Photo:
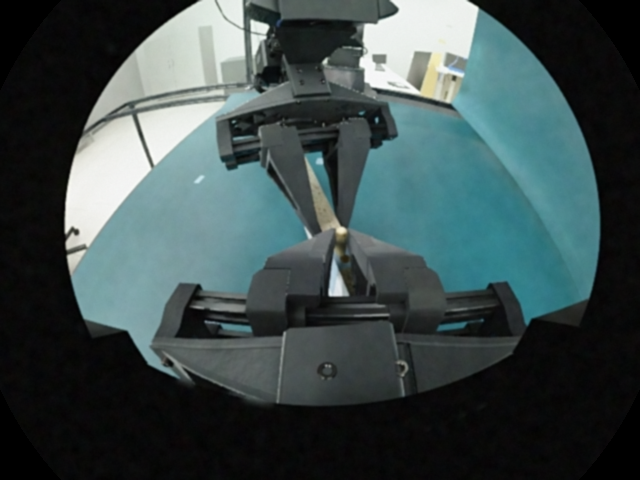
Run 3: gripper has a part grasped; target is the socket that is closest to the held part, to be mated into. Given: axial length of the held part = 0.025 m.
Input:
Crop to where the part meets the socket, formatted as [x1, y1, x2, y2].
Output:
[290, 190, 390, 290]
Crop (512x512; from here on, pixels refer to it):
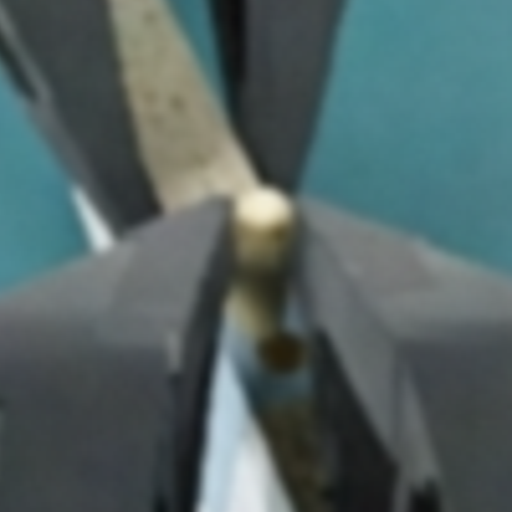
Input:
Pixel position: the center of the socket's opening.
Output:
x=281, y=351
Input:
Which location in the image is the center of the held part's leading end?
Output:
x=258, y=322
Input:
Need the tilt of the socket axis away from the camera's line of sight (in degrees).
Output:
37°
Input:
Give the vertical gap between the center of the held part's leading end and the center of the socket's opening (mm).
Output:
2 mm
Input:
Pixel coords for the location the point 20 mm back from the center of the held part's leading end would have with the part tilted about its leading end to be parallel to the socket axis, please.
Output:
x=273, y=230
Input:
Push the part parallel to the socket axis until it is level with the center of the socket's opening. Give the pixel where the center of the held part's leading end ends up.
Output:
x=257, y=328
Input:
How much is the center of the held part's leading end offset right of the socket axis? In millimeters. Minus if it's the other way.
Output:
-4
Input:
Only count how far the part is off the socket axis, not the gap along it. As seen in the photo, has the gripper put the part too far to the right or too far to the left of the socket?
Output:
It has put it too far to the left.
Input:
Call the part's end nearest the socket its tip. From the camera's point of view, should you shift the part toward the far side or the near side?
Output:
The near side
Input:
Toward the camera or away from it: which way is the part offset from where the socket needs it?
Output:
Away
